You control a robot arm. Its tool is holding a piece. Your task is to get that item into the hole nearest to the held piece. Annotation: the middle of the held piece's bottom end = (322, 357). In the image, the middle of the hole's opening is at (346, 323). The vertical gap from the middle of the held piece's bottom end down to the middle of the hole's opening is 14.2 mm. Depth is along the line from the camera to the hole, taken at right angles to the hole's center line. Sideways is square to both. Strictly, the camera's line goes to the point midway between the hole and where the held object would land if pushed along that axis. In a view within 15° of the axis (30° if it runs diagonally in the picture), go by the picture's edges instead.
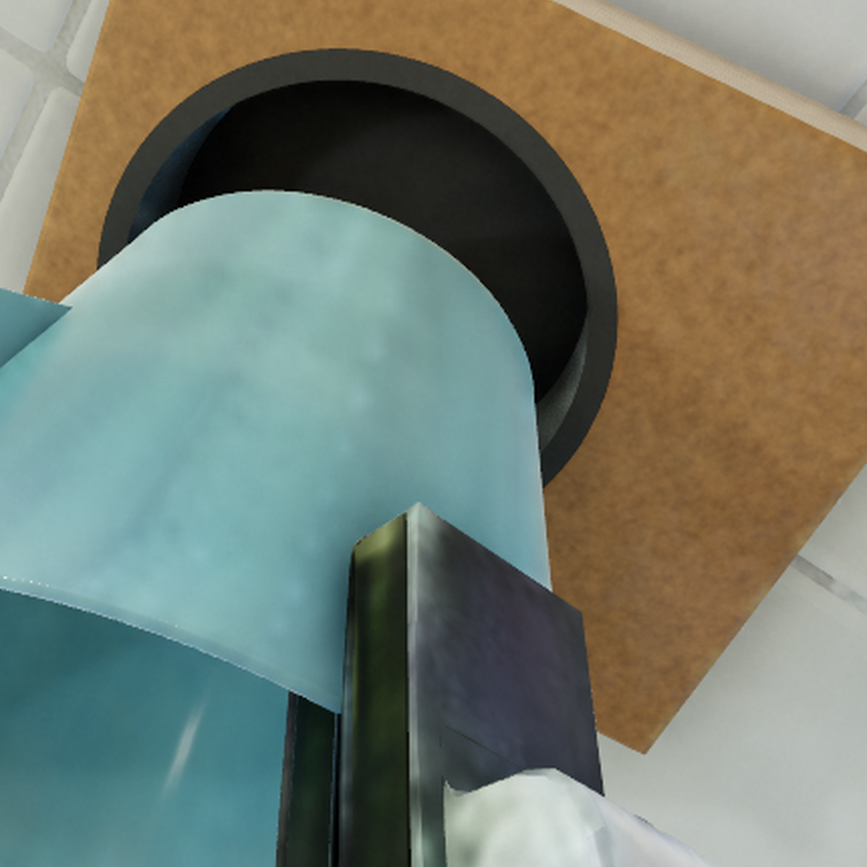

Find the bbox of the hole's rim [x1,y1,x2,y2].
[122, 80, 588, 528]

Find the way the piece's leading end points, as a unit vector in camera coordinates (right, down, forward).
[0.27, -0.73, 0.62]

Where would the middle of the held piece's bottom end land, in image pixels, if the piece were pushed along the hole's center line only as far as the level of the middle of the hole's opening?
(342, 322)

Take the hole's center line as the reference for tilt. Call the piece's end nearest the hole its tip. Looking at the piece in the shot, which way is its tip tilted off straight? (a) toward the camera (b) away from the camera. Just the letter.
a

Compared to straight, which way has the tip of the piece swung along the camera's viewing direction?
Toward the camera

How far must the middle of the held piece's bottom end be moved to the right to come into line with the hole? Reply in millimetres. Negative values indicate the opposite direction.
0.6
